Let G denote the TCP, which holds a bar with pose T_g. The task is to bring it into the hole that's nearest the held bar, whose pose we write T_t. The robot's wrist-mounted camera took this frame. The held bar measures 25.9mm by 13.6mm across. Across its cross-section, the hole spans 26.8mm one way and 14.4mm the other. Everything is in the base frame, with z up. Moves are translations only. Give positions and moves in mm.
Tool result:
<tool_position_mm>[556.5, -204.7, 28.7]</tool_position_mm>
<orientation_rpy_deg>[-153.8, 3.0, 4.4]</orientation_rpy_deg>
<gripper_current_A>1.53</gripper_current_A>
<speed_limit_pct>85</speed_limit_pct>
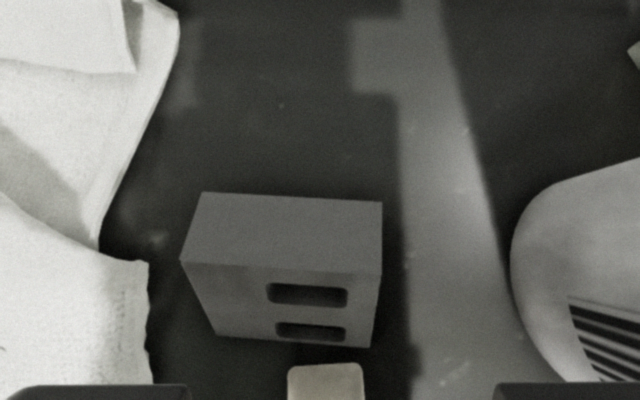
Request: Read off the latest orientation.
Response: [-153.8, 3.0, 4.4]
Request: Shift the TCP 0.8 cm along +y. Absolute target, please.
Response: [556.5, -196.7, 28.7]
